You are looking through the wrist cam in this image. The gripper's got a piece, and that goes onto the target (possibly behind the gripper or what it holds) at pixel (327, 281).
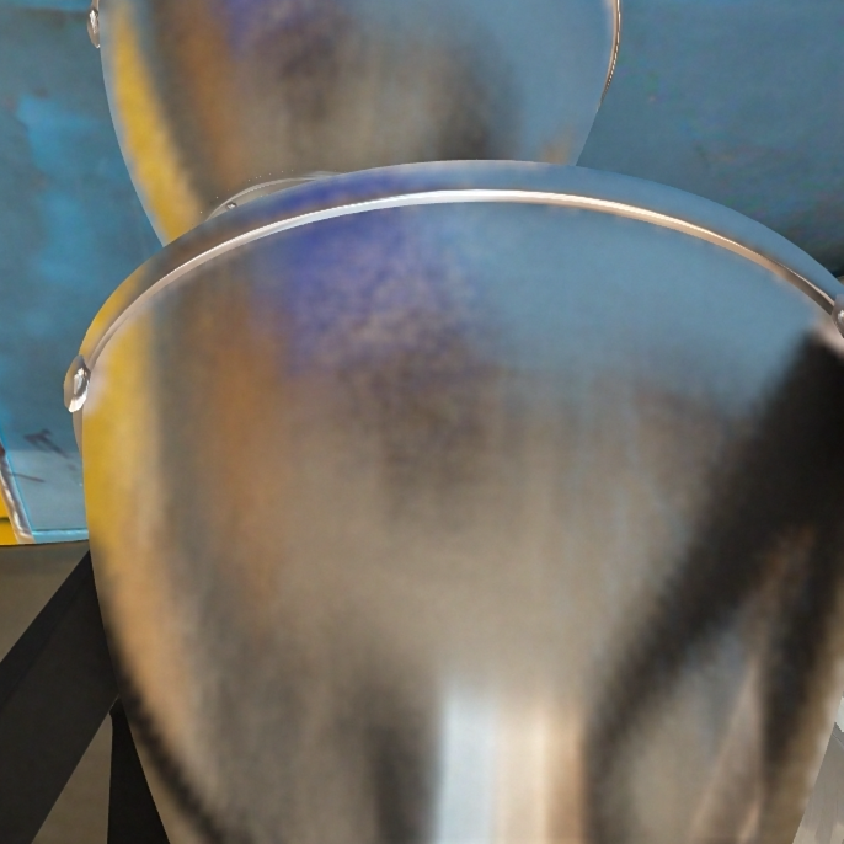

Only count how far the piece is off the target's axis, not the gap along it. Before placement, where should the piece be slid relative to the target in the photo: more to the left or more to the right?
It should be slid more to the left.

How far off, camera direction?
8.6 mm too close to the camera.

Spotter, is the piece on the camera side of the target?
Yes
